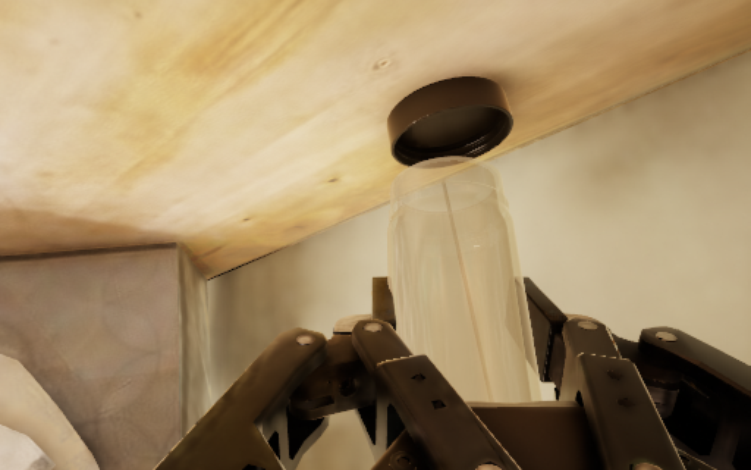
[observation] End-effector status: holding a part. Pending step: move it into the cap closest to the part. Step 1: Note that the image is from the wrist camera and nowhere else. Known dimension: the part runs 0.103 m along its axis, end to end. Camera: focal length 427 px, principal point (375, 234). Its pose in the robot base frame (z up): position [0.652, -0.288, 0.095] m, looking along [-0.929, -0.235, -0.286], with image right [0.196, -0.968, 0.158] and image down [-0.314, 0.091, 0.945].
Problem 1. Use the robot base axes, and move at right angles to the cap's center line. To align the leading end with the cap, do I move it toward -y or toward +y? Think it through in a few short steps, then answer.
Move to the right ≈ 6.6 mm, along [0.44, -0.90, 0.00]
Move further from the camera ≈ 0.0 mm, along [-0.90, -0.44, 0.00]
y: 6.6 × -0.9 + 0.0 × -0.44 = -5.9 mm
So: -y
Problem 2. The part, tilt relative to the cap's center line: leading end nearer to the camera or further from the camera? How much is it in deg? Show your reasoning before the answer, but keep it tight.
If it were straight, the part would be seen about 69° from end-on
It's seen about 59° from end-on
Its back end leans 69 - 59 = 10° nearer to the camera, so its leading end points further from the camera
So: 10° further
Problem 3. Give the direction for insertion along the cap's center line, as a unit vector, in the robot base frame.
[0.00, 0.00, -1.00]
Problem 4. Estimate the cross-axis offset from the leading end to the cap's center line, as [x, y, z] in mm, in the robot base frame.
[2.9, -5.9, 0.0]
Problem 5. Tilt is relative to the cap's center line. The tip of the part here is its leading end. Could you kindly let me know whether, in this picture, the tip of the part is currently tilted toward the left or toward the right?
The tip is tilted toward the right.
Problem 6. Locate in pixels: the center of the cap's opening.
(451, 140)
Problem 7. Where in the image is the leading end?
(445, 188)
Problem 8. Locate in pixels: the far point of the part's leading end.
(450, 213)
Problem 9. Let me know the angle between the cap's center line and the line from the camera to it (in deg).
63
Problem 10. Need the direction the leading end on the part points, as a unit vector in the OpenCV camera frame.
[-0.01, -0.90, 0.43]
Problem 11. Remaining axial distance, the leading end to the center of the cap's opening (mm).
19.8 mm
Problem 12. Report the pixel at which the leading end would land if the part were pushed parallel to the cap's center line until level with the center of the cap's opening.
(435, 145)
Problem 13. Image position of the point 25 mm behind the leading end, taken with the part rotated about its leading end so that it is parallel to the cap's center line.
(458, 248)
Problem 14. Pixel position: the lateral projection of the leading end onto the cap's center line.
(461, 184)
